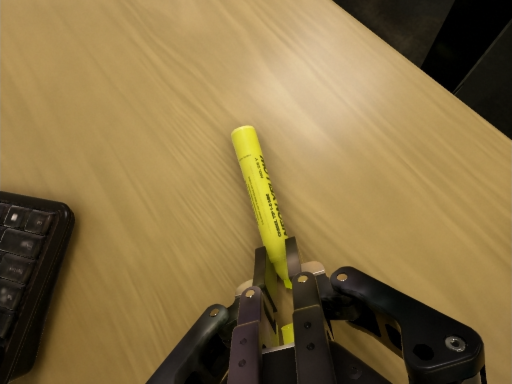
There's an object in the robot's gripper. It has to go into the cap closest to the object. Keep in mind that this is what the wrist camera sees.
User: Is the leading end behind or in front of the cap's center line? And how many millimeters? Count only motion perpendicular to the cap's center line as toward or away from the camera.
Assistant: Hard to tell from this view: probably between 9.0 mm in front and 4.0 mm behind. A closer look or another angle would help.
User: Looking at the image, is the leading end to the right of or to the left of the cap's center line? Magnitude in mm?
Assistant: 5.4 mm right
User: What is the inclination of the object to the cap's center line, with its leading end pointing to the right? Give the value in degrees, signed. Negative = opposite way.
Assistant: +1
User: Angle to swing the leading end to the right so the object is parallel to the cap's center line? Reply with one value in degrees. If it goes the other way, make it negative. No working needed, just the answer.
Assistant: -1
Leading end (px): [292, 289]
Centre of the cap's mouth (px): [292, 325]
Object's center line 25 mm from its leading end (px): [280, 251]
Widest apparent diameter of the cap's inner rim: 21 px
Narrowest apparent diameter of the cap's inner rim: 5 px
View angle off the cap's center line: 79°
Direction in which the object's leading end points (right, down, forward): [0.28, 0.94, -0.20]
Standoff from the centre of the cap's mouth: 19.9 mm
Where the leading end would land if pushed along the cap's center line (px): [301, 322]
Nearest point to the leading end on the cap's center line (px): [283, 292]
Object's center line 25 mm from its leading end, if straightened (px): [281, 250]
